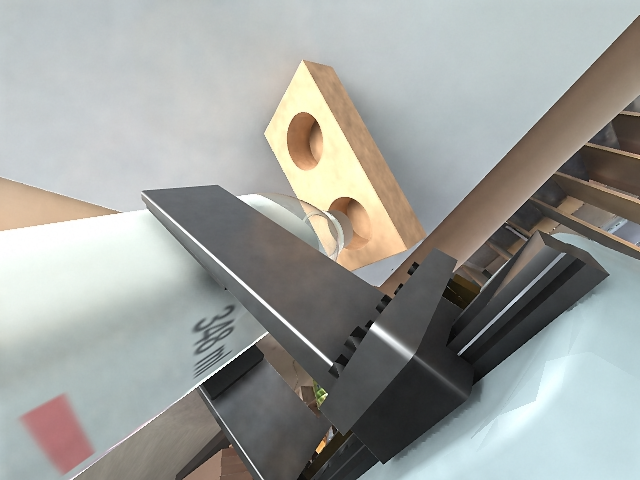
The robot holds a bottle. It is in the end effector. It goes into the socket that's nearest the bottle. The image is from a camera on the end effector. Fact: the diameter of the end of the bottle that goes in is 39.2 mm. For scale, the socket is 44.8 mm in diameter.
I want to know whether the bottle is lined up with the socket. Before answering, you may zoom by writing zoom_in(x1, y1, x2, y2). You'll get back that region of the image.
zoom_in(90, 50, 420, 380)
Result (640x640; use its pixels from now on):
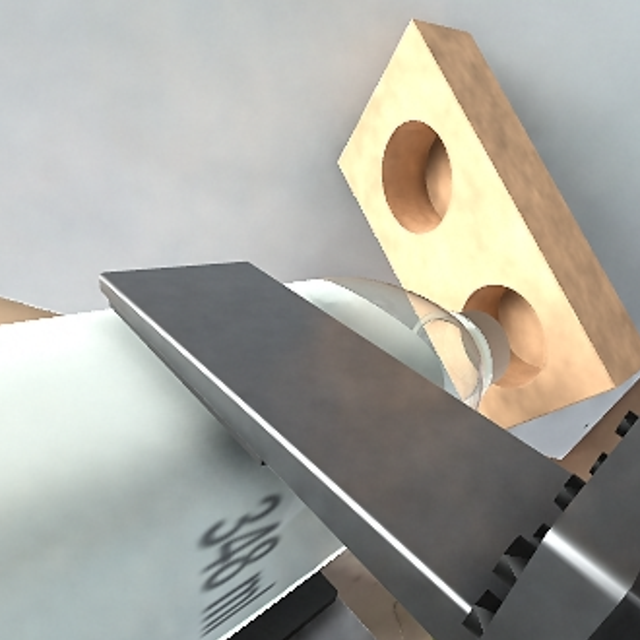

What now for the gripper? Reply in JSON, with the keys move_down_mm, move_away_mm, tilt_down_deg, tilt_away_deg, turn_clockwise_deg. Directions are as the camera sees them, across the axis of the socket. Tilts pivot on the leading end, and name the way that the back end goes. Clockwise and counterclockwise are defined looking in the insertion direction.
{"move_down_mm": 0.0, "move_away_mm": -9.2, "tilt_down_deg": 0, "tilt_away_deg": 10, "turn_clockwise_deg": 0}
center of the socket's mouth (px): [499, 338]
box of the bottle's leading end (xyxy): [444, 310, 510, 385]
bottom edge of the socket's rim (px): [521, 387]
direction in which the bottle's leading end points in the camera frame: [0.59, -0.26, 0.77]
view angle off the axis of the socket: 42°
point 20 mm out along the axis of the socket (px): [467, 352]
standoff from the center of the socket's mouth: 6.0 mm
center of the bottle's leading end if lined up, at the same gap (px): [490, 342]
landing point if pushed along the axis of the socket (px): [485, 344]
